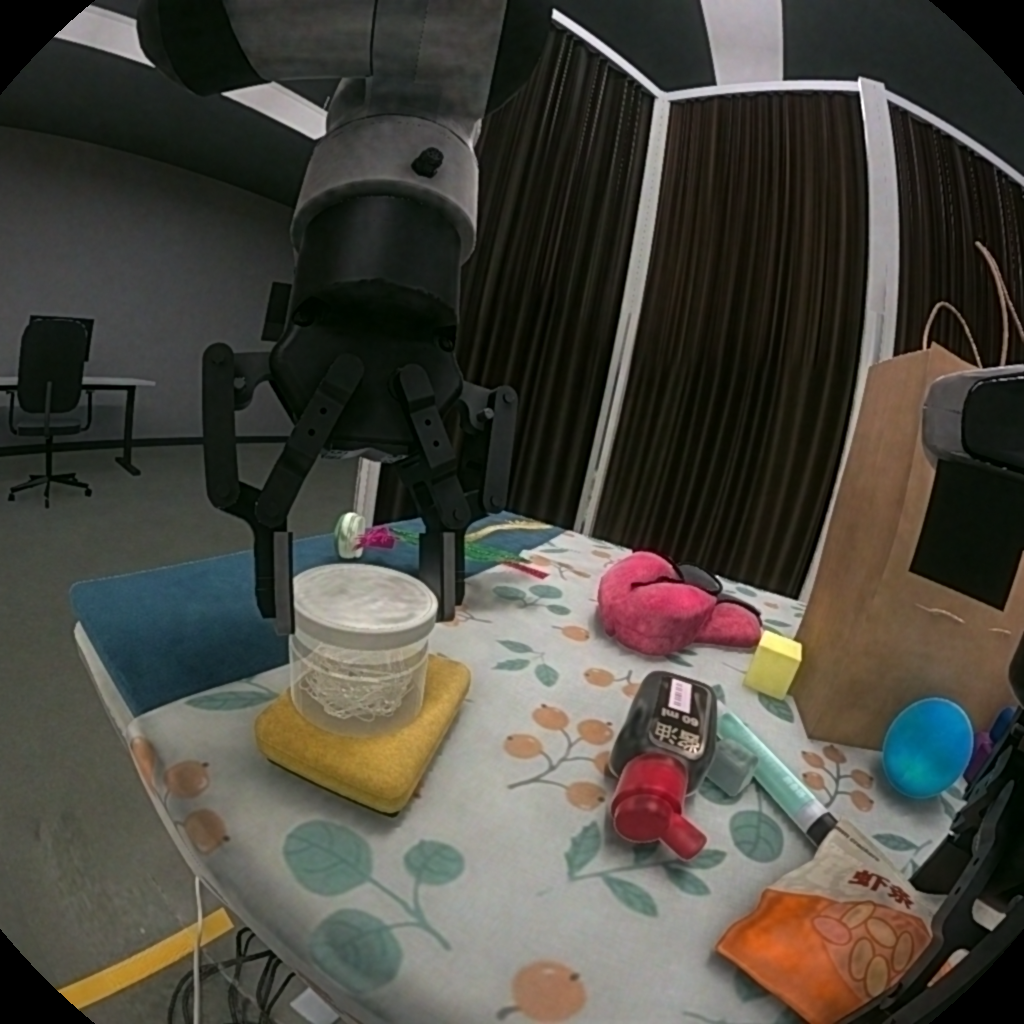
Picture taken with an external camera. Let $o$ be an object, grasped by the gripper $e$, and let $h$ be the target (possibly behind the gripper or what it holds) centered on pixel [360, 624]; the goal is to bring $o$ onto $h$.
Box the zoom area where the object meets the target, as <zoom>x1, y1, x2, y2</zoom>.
<zoom>230, 540, 470, 780</zoom>
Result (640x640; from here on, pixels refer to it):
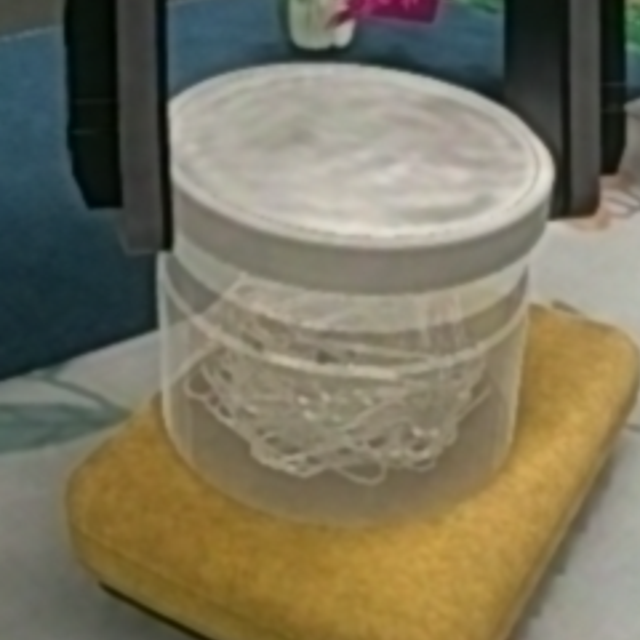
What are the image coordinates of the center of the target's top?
(347, 226)
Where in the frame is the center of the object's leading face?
(350, 187)
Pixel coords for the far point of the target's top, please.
(353, 146)
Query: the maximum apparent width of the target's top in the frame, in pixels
369 px
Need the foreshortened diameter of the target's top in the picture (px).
183 px
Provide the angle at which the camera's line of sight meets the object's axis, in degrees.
62°
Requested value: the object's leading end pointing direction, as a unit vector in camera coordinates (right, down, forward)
[-0.19, 0.96, 0.22]
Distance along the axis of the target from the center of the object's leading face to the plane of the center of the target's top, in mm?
6.8 mm
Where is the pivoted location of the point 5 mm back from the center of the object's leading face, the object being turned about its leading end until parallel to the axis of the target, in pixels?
(352, 157)
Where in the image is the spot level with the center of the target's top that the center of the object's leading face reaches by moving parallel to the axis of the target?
(347, 225)
